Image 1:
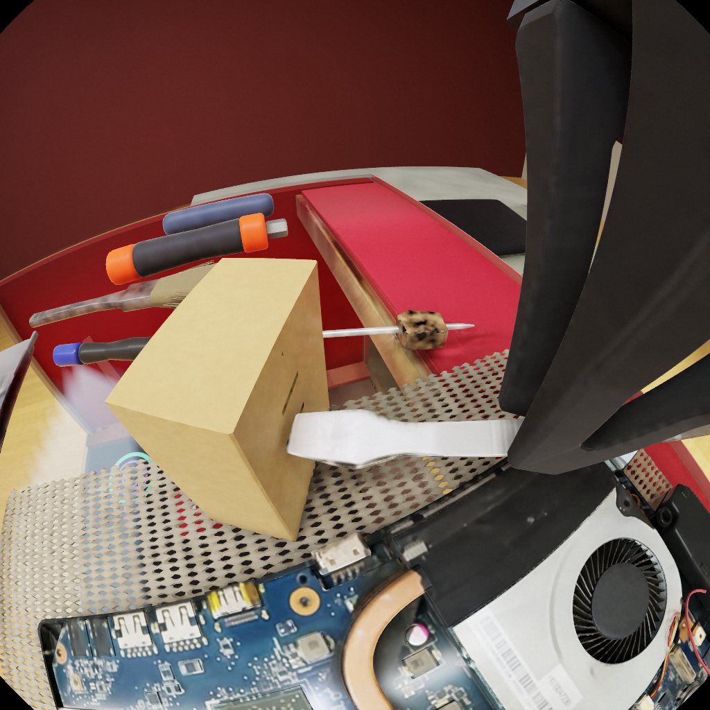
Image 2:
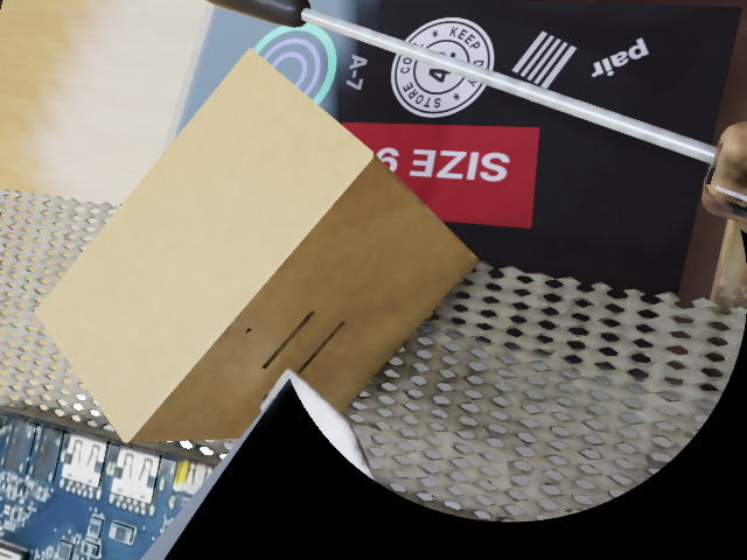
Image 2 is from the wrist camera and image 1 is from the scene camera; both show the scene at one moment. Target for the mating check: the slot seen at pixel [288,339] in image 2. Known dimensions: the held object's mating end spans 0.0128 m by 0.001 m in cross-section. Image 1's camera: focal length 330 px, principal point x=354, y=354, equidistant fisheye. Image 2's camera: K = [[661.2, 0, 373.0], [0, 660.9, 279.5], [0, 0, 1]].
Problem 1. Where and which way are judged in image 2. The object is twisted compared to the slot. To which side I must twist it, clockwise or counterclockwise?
Clockwise
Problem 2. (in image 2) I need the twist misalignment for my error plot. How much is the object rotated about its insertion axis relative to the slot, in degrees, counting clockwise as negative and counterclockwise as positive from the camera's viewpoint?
13.6°
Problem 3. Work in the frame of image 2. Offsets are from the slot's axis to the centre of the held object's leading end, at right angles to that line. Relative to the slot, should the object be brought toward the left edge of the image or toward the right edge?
It should be brought toward the right edge.
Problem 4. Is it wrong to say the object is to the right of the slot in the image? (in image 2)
Yes
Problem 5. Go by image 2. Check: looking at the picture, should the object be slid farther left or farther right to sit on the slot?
Farther right
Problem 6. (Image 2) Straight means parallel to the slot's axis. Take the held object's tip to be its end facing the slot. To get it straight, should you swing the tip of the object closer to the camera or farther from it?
closer
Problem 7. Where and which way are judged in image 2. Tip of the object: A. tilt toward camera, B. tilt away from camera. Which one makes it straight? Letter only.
A
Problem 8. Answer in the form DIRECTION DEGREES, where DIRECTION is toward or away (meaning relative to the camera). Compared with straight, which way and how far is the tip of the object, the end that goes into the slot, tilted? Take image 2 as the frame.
away 7.5
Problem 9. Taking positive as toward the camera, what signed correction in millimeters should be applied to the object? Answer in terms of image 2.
+6.8 mm
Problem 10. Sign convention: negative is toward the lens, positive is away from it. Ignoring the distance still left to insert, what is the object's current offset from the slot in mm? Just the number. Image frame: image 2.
6.8
